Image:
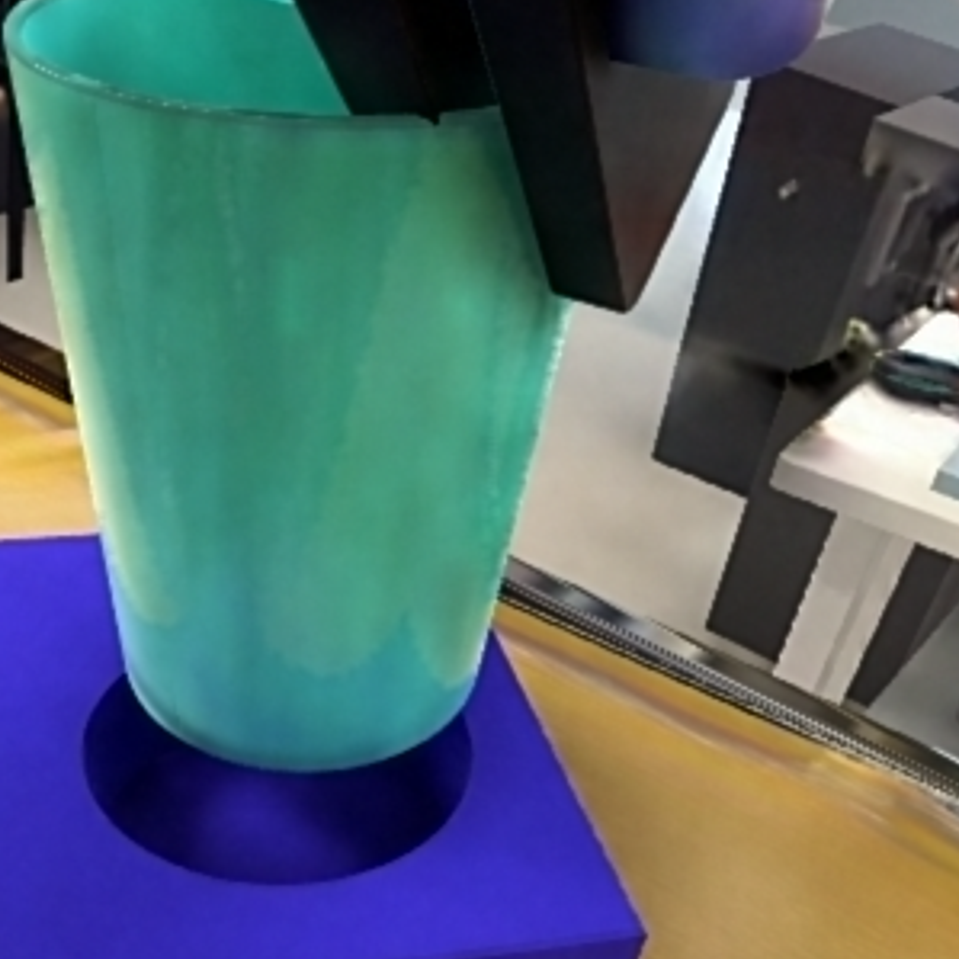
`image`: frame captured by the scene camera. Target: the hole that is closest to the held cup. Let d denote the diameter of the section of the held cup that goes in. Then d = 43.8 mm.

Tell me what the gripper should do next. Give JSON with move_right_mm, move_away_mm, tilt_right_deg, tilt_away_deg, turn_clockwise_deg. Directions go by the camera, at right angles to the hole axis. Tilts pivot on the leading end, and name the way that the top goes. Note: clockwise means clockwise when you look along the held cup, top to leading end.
{"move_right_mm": -2.5, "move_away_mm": -6.5, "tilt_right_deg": 1, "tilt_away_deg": 2, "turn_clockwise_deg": 0}
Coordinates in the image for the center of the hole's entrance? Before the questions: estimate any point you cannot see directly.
x=279, y=738
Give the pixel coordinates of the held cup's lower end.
x=302, y=654
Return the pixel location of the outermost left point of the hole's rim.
x=83, y=732
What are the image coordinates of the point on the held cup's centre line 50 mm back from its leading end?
x=309, y=217
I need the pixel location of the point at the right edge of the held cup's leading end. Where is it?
x=476, y=657
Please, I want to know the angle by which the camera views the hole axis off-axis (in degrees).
48 degrees
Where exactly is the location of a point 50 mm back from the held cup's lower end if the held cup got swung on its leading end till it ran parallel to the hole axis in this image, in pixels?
x=319, y=210
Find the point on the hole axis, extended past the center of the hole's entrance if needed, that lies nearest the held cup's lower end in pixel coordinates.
x=280, y=687
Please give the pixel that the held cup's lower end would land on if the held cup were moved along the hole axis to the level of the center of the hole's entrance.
x=300, y=704
